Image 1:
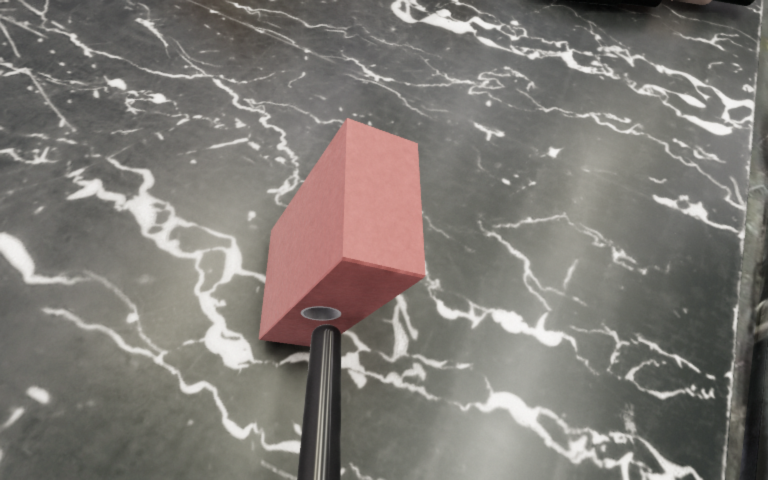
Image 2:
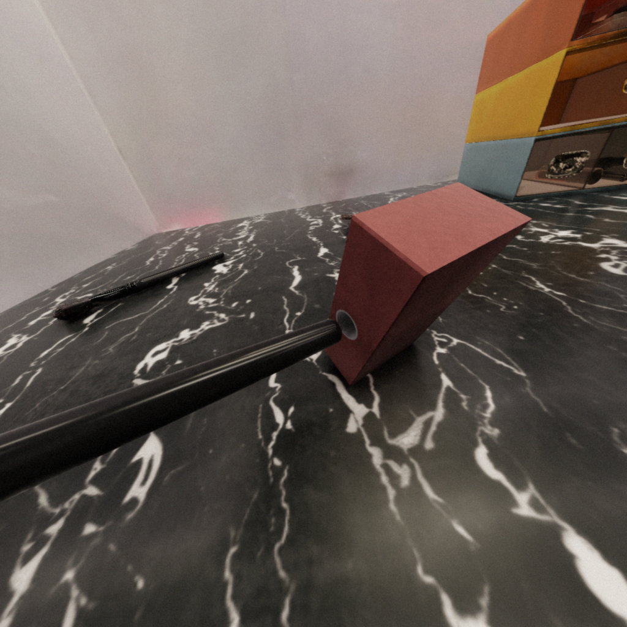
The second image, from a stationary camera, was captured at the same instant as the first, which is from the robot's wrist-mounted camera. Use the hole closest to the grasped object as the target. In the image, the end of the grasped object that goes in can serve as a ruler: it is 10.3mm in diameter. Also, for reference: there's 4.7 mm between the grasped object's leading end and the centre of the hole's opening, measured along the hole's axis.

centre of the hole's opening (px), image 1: (321, 313)
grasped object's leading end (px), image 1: (326, 326)
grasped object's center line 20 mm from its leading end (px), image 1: (323, 391)
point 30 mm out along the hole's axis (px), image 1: (315, 414)
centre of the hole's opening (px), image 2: (346, 324)
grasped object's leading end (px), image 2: (339, 328)
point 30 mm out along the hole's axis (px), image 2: (273, 364)
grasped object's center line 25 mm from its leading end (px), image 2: (273, 355)
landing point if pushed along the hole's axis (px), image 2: (349, 322)
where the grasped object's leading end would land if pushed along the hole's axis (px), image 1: (327, 311)
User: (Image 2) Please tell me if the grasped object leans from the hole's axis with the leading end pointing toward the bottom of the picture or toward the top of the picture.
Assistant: down
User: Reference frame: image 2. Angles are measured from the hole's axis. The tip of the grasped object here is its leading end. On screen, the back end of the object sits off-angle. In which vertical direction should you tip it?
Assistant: Down
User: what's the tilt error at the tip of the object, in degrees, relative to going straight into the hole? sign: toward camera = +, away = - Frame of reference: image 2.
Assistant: -5°
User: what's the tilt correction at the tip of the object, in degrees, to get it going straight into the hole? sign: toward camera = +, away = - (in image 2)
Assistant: +5°
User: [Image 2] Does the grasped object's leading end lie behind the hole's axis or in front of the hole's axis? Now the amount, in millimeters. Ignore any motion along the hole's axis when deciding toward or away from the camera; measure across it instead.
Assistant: in front, 3.0 mm
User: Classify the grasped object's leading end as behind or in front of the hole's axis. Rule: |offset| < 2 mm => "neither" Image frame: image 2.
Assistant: in front
